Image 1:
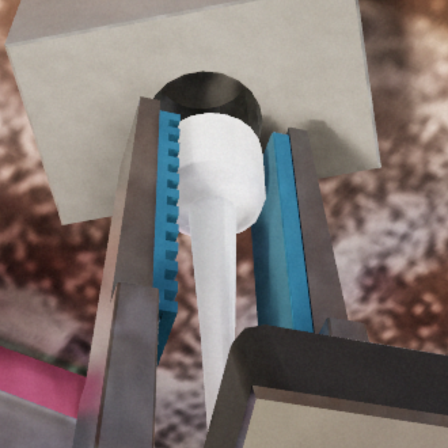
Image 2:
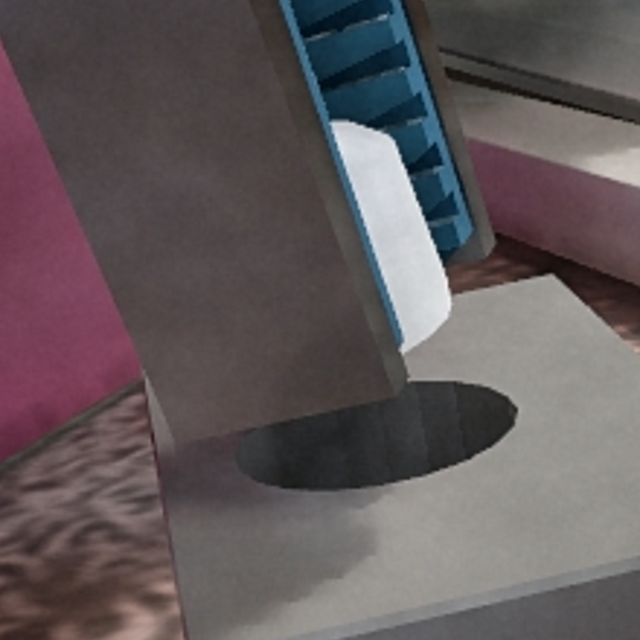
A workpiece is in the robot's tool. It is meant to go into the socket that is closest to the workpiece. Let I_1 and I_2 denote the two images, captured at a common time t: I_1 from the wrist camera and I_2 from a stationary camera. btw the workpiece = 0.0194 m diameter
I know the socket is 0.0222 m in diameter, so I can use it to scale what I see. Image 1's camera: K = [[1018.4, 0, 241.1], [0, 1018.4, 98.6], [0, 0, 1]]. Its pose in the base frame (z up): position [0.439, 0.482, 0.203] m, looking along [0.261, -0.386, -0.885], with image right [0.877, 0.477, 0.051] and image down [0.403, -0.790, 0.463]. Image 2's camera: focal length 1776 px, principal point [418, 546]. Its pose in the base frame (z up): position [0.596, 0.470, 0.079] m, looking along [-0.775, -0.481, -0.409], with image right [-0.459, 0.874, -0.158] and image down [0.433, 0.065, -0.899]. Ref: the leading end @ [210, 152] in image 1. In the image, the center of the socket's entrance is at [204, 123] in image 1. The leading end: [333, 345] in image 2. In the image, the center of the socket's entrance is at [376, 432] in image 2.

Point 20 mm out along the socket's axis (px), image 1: [206, 178]
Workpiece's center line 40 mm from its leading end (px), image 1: [217, 320]
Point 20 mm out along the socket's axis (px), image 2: [330, 180]
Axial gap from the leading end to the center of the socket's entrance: 7.8 mm
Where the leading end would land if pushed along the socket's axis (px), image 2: [351, 439]
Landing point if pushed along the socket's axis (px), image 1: [209, 132]
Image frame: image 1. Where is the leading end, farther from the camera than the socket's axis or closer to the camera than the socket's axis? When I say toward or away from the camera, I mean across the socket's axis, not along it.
Farther
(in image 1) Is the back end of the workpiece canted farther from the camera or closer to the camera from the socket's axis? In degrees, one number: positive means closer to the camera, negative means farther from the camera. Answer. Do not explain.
-10
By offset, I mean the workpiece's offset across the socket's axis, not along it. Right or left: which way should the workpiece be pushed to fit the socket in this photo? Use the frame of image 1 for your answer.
It should be pushed to the left.
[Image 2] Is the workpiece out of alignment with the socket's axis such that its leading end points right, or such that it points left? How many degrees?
Right, 10°
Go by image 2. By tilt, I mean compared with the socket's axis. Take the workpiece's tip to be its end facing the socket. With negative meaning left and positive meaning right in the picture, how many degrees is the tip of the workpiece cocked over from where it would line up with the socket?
10°
